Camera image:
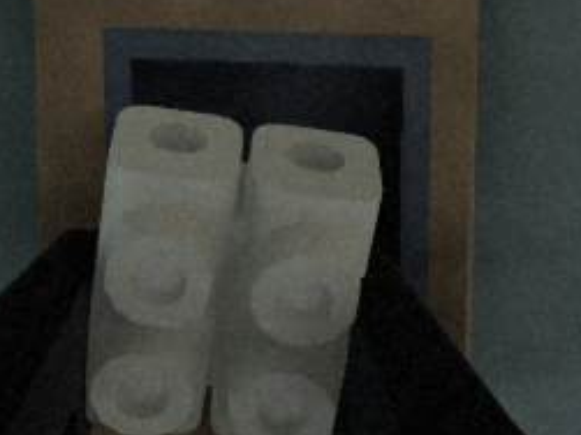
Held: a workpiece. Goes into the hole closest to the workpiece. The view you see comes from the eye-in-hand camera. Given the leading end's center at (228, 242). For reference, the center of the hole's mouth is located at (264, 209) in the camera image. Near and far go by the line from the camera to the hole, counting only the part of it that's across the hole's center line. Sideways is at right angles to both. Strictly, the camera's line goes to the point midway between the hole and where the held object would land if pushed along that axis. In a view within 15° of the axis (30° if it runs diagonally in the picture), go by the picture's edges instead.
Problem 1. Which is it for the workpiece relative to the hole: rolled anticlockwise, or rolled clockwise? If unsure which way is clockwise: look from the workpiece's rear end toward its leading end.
clockwise
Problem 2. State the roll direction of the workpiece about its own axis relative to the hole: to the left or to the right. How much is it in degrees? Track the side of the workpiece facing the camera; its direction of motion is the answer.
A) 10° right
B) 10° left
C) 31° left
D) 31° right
A
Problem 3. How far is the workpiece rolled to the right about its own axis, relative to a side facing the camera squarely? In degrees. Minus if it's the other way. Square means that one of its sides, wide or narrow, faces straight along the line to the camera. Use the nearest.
5
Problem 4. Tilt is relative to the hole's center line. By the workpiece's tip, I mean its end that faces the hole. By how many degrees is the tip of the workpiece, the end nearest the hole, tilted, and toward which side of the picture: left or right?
13° to the left
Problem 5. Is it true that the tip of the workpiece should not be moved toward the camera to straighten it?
Yes
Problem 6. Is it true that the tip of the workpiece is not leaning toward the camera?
No
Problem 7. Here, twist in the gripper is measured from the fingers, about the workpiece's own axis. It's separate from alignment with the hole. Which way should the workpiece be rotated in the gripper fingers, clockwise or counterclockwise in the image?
Counterclockwise
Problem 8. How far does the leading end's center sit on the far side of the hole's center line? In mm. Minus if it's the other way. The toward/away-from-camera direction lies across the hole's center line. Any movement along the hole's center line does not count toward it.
0.8
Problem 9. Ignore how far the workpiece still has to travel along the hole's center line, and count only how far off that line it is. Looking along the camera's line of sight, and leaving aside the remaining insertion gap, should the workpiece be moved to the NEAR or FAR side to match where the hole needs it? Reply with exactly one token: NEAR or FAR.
NEAR
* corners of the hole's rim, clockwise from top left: (130, 58), (402, 66), (398, 360), (136, 342)
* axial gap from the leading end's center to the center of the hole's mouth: 8.8 mm
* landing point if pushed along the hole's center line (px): (246, 209)
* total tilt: 15°
